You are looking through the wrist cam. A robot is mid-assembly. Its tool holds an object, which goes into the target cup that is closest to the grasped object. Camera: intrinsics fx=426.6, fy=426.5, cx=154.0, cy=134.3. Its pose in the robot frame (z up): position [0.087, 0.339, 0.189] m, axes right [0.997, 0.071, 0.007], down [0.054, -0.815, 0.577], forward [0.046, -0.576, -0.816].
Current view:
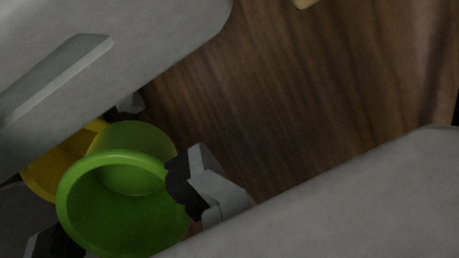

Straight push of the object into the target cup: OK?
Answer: Not yet. Swing the object's tail end 5° right and 6° farther from the camera, pivoting on its leading end. Move the object 25.1 mm left and 12.4 mm farther from the camera. Then guide it straight in.

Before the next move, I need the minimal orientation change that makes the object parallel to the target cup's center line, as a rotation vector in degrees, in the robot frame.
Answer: [7, 5, 0]

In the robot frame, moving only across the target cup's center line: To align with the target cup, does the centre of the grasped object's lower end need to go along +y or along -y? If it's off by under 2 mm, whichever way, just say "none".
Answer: -y

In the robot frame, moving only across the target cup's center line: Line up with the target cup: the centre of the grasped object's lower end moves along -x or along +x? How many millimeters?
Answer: -x, 26.3 mm
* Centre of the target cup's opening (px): (76, 167)
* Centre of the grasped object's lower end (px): (133, 159)
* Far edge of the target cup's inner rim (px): (72, 201)
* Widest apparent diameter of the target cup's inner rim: 98 px
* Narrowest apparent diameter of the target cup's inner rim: 74 px
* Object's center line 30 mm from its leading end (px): (124, 200)
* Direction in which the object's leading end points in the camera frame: [0.07, -0.47, 0.88]
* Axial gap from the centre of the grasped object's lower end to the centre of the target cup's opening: 4.3 mm
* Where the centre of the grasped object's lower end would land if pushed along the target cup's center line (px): (133, 153)
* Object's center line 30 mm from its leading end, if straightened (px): (130, 208)
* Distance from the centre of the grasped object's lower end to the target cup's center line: 28.0 mm
